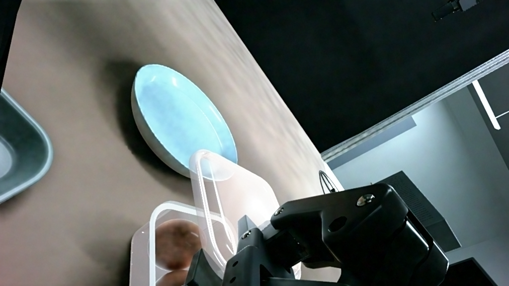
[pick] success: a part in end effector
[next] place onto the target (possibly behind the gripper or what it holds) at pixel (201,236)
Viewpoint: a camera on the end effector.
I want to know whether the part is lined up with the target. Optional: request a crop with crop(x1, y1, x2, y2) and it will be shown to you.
crop(110, 66, 330, 286)
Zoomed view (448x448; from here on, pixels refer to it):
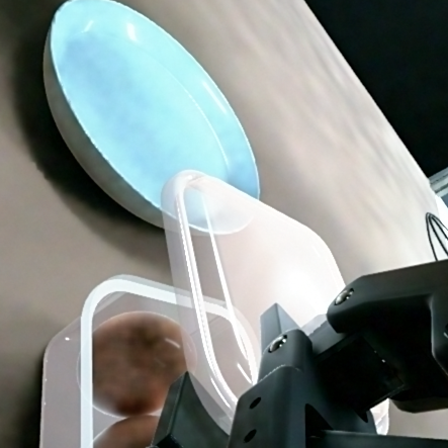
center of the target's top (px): (186, 348)
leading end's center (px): (275, 306)
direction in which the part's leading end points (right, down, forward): [-0.75, 0.59, 0.29]
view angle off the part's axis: 61.6°
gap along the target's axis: 40 mm
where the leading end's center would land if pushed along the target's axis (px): (198, 347)
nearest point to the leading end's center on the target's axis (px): (264, 306)
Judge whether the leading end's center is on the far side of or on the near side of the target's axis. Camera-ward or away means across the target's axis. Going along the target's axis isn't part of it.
far side
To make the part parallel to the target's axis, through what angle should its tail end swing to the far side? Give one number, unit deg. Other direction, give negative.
-0.3
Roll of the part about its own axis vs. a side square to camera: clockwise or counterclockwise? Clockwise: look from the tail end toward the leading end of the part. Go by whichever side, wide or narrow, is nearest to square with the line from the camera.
clockwise
